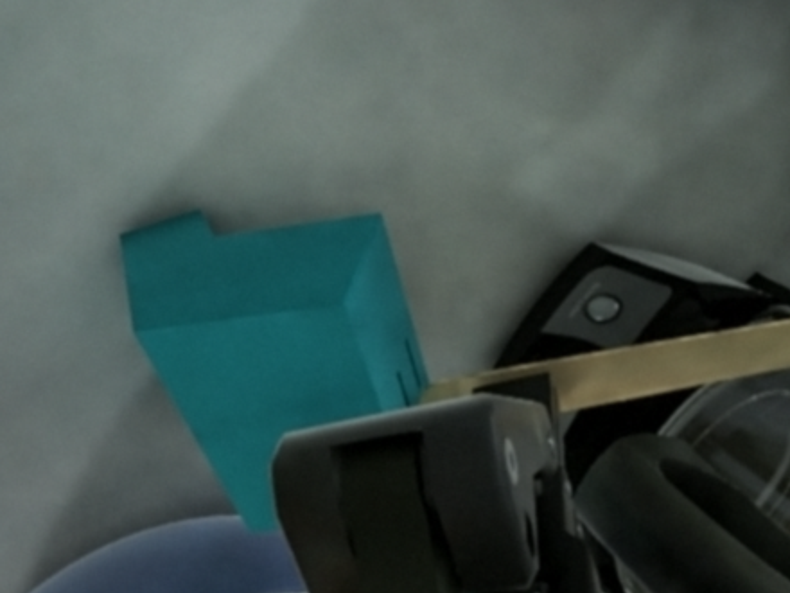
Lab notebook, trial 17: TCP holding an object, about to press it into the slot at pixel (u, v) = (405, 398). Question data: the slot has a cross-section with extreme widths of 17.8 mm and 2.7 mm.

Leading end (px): (418, 411)
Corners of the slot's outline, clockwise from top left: (398, 369), (414, 419), (412, 425), (397, 375)
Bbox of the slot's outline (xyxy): [397, 369, 414, 425]
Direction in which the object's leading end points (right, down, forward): [-0.98, 0.18, 0.04]
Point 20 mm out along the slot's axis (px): (478, 389)
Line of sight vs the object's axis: 80°
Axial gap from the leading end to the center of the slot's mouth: 1.9 mm
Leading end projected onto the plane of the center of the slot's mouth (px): (412, 412)
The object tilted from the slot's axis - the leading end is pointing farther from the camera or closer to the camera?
Closer
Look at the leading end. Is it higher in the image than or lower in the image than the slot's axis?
Lower
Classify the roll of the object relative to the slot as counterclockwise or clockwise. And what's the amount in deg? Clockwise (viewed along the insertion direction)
Clockwise, 5°
